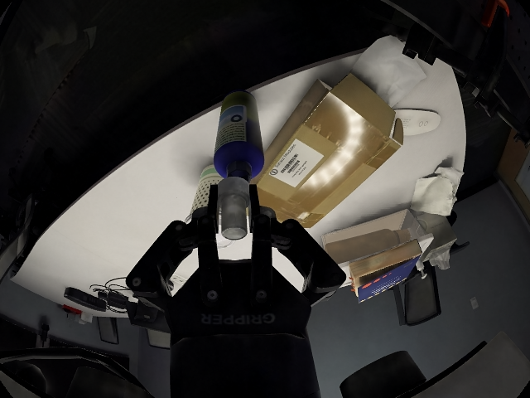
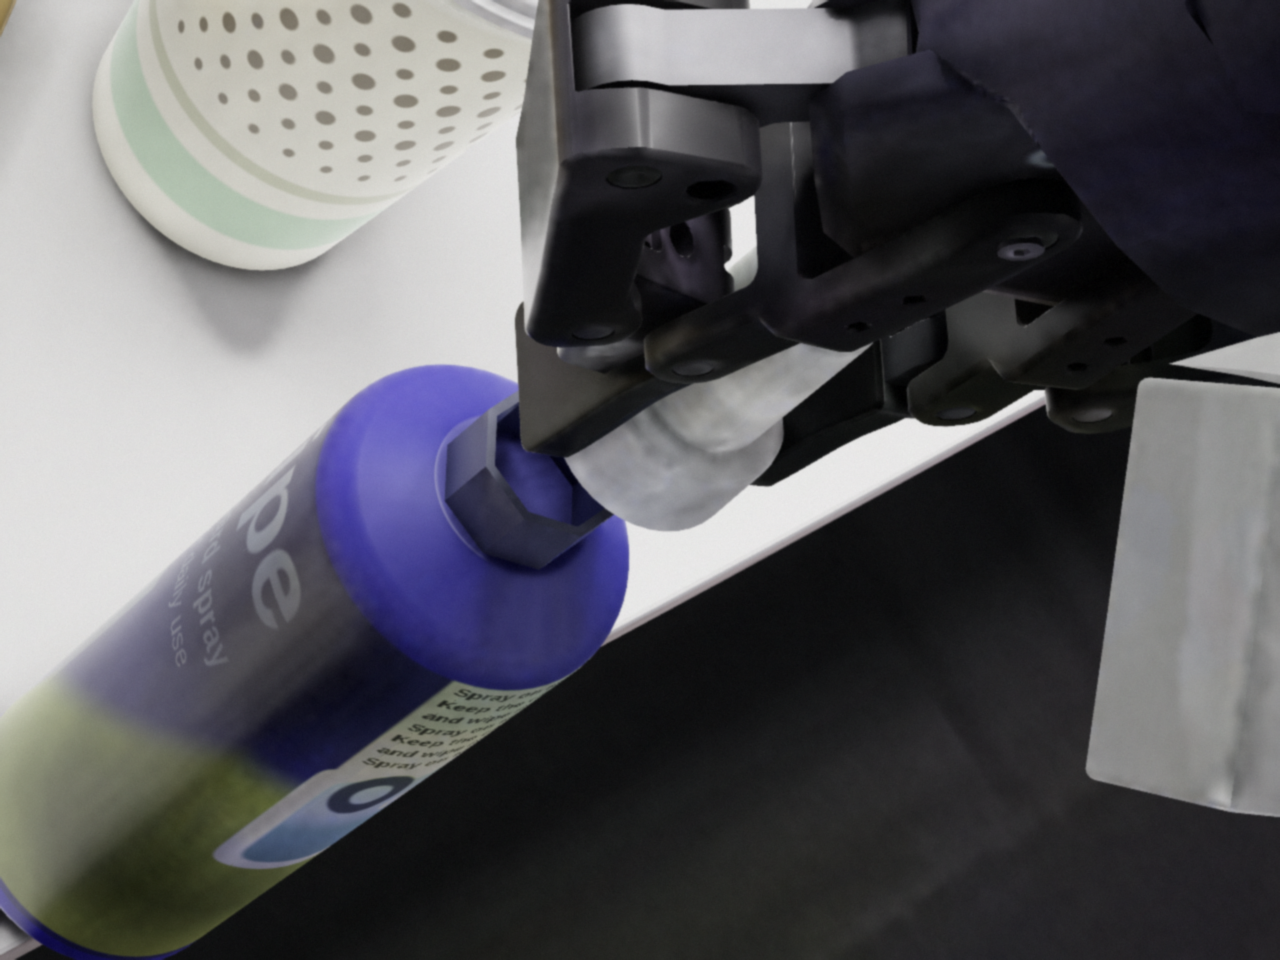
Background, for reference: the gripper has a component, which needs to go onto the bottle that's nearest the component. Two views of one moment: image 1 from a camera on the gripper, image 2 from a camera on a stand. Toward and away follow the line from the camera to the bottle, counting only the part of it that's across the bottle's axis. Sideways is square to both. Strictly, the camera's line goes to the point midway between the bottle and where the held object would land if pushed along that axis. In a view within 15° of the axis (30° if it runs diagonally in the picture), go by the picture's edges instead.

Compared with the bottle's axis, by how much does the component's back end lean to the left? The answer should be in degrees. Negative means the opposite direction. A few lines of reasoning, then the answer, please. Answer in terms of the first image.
Leading end at (233, 188)
30 mm back along its center line: (234, 216)
If it were straight, that would be at (233, 216)
The difference has a component of 0.4 px to the right
At about 1.29 px/mm, that's 0.4 / 1.29 = 0.3 mm
Its back end leans asin(0.3 / 30) = 1° that way, so its leading end points to the left
Answer: -1
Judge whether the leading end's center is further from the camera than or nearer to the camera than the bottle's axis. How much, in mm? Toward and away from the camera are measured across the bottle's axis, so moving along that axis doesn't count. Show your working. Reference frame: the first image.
The first image: leading end at (233, 188), bottle at (239, 178)
The second image: leading end at (643, 436), bottle at (555, 459)
Let g be the gap along the axis, d the offset away from the first image's camera, and s the offset to the right in the first image
s ≈ -5.1 mm
In the first image it looks 8.4 mm out along the axis: 0.7 g + 0.71 d + 0.01 s = 8.4
In the second image it looks 5.2 mm across the axis (down is positive): -0.78 d - 0.63 s = 5.2
Solving: g = 14.7 mm, d = -2.5 mm
Answer: 2.5 mm nearer
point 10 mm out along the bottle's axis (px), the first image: (239, 186)
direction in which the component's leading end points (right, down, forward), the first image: [-0.10, -0.76, 0.64]
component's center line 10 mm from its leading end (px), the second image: (681, 405)
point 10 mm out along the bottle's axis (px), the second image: (591, 429)
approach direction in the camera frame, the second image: [-0.52, 0.41, 0.75]
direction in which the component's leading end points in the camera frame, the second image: [-0.51, 0.41, 0.76]
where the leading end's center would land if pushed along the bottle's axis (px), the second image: (588, 480)
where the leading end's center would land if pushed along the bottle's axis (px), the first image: (233, 176)
